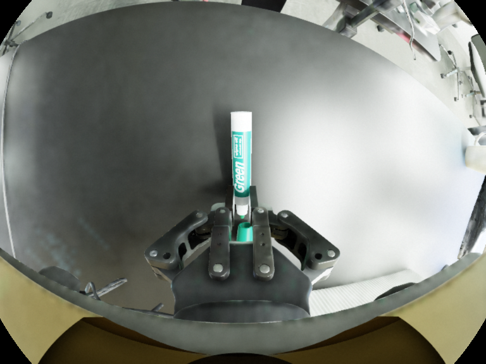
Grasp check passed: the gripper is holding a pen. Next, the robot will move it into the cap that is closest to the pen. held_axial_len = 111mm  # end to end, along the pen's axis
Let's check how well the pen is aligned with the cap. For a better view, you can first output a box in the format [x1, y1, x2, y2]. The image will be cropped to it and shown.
[190, 140, 290, 240]
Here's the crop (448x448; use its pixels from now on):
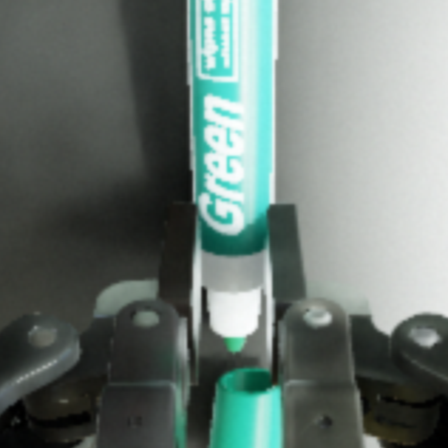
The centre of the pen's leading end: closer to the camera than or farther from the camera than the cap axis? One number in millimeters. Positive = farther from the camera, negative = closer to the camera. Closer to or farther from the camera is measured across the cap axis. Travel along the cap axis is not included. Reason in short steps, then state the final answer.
Leading end at (234, 349), cap at (250, 381)
Gap along the axis ≈ 7.1 mm
Pushed straight in, it lands at (234, 375)
Its miss has a component of 5.8 px farther from the camera
Scale that way ≈ 1.71 px/mm
Offset = 5.8 / 1.71 = 3.4 mm
=> 3.4
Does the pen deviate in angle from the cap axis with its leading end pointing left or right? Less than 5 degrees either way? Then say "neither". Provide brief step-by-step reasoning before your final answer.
Leading end at (234, 349)
50 mm back along its center line: (232, 159)
If it were straight, that would be at (234, 146)
The difference has a component of 1.6 px left
At about 4.48 px/mm, that's 1.6 / 4.48 = 0.4 mm
Its tail end leans asin(0.4 / 50) = 0° that way
=> neither
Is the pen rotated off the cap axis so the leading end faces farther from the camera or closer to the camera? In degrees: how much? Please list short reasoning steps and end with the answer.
If it were straight, the pen would be seen about 67° from end-on
It's seen about 55° from end-on
Its tail end leans 67 - 55 = 12° closer to the camera, so its leading end points farther from the camera
=> Farther, 12 degrees
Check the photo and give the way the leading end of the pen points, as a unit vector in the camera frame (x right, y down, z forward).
[0.01, 0.91, 0.41]
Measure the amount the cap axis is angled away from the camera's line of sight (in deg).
65 degrees
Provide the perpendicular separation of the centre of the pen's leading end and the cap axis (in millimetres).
5.2 mm
